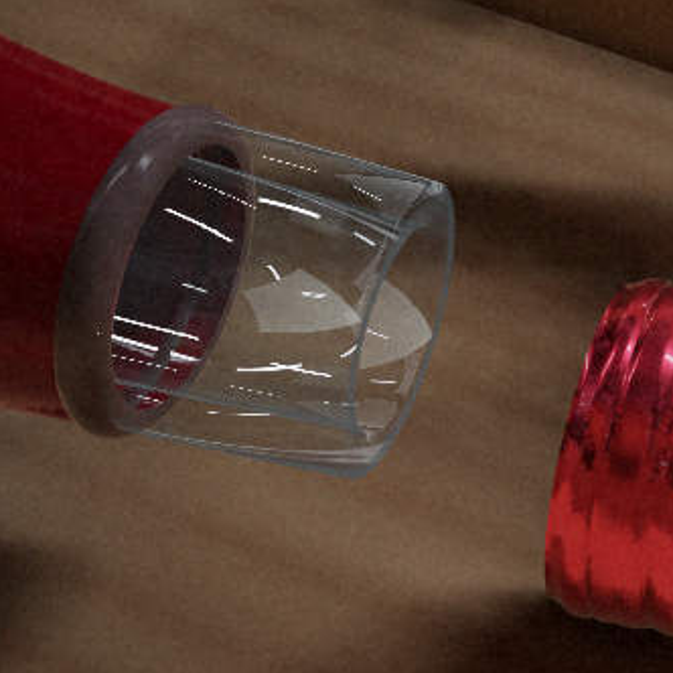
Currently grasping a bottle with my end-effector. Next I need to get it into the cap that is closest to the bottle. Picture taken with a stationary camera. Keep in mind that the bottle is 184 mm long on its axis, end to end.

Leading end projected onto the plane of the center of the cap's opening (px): (594,370)
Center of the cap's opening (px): (595,439)
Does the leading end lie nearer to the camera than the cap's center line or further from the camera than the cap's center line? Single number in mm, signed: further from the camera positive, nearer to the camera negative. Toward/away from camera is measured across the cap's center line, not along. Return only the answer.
-7
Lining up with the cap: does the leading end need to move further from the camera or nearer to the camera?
Further
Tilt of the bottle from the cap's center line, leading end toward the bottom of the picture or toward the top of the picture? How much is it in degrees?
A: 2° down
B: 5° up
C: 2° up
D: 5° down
A
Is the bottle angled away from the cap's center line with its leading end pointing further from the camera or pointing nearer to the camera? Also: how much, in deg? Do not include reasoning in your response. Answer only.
Further, 1°
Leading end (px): (399,329)
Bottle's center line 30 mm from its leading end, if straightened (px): (34,254)
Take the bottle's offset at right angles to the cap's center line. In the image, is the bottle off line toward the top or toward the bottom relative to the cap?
Toward the top
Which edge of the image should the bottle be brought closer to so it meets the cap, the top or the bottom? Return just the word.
bottom
